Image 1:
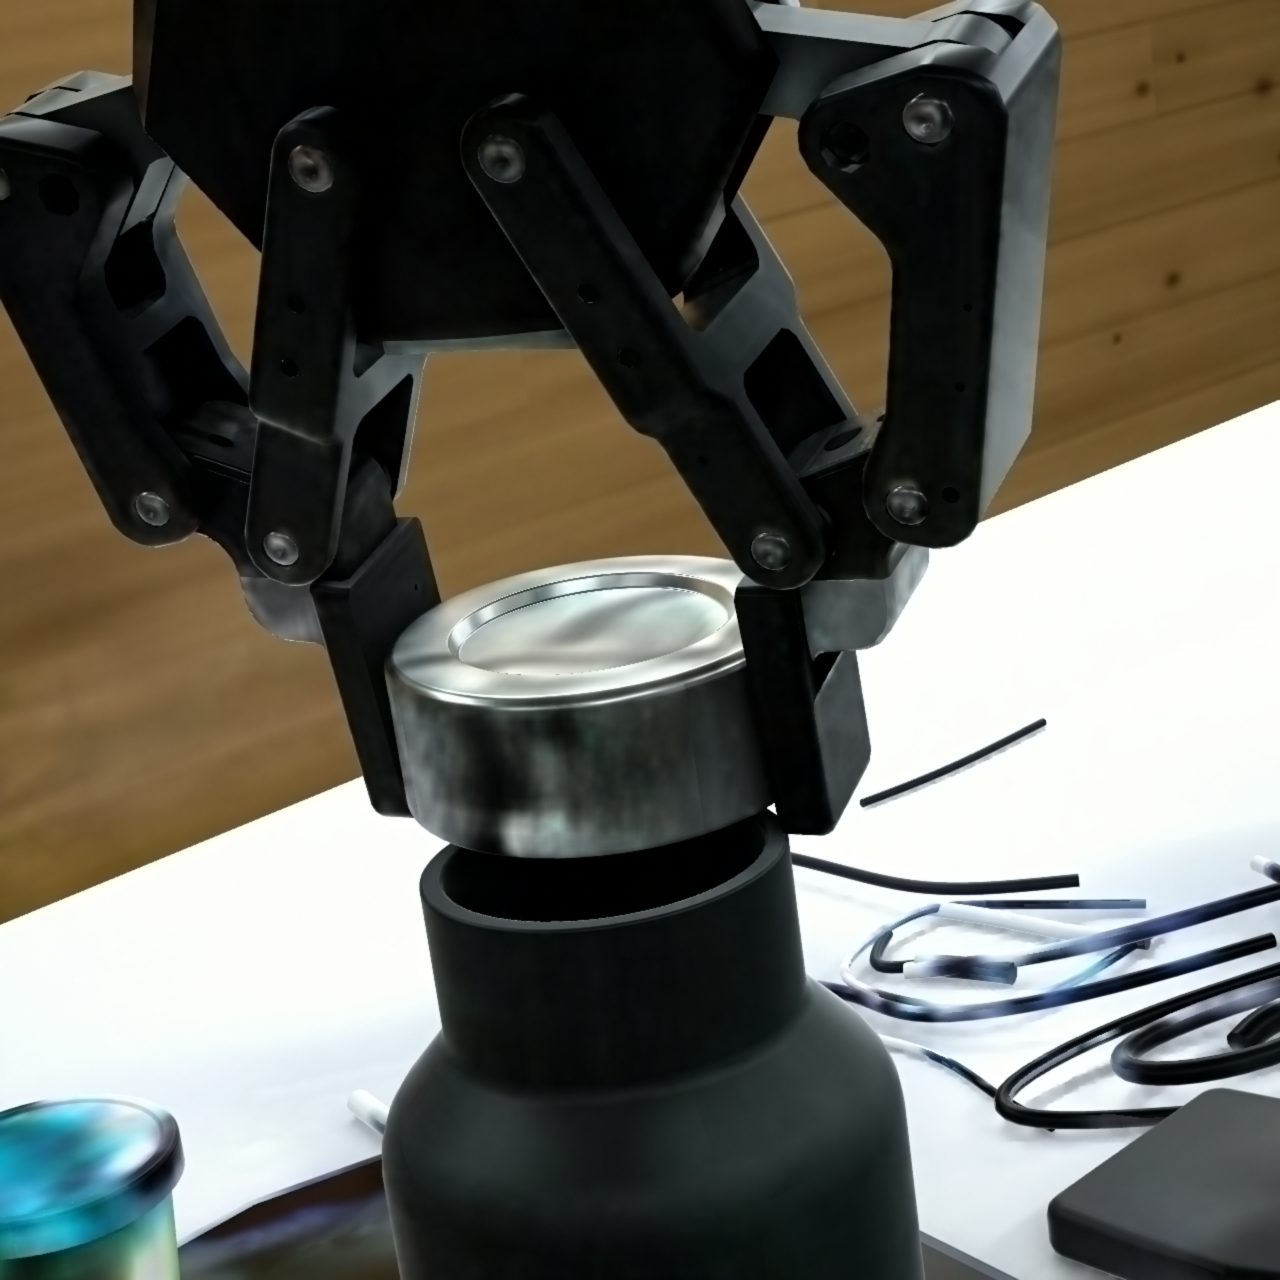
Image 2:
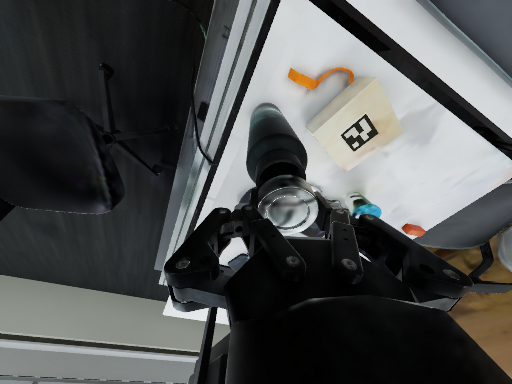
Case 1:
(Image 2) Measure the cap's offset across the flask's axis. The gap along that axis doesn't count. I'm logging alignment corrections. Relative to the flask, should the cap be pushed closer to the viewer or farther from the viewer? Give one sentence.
It should be pushed closer to the viewer.

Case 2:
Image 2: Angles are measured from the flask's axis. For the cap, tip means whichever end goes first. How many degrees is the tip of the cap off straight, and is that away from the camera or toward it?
3.0°, away from the camera

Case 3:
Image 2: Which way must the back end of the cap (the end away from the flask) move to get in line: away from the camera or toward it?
Away from the camera
